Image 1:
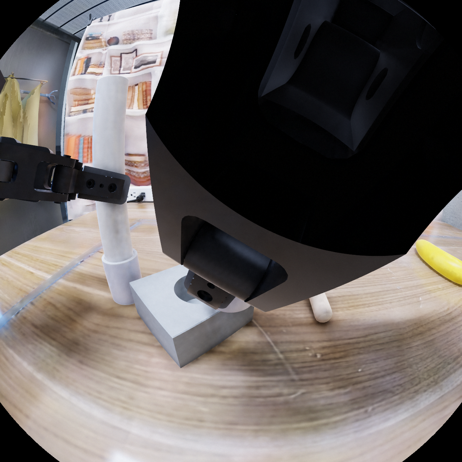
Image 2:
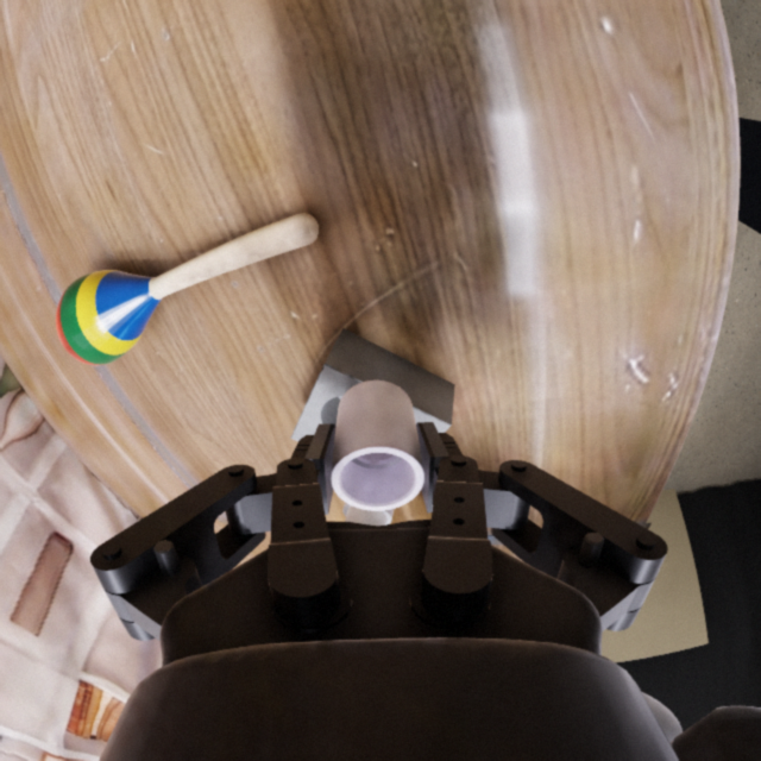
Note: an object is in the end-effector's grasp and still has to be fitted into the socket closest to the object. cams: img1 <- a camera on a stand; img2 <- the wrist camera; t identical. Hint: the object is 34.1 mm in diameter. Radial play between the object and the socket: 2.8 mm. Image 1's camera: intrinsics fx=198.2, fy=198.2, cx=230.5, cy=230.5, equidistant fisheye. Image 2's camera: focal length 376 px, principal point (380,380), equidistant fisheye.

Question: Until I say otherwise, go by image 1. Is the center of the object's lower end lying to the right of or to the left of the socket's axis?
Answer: Right

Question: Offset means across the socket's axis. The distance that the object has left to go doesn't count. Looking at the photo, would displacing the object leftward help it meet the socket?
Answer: Yes

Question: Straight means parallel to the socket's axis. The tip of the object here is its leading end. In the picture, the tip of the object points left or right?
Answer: left

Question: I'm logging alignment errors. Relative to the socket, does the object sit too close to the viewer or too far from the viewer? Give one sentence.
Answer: It sits too close to the viewer.

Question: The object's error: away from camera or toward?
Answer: Toward the camera.

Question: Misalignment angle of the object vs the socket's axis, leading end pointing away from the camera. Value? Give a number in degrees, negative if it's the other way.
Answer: 16

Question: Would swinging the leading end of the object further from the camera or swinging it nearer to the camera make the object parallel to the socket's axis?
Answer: Nearer

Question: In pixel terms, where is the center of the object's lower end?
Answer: (228,288)

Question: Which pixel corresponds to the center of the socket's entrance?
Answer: (200,286)

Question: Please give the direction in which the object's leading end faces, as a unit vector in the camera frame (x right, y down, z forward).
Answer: [-0.11, 0.81, 0.57]

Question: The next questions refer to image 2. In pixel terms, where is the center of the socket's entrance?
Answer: (355,423)

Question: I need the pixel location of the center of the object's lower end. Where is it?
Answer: (375,411)

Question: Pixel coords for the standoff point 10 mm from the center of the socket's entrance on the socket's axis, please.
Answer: (351,436)

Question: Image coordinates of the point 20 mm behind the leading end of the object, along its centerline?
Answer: (376,440)

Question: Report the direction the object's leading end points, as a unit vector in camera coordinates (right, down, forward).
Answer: [-0.03, -0.51, 0.86]

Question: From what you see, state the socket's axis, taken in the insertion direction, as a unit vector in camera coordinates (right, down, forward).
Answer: [0.20, -0.63, 0.75]

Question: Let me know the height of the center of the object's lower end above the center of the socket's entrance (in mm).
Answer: 16

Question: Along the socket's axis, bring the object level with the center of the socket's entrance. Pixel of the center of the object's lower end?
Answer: (382,389)

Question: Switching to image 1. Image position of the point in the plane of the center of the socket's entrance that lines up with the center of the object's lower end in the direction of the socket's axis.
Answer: (228,308)
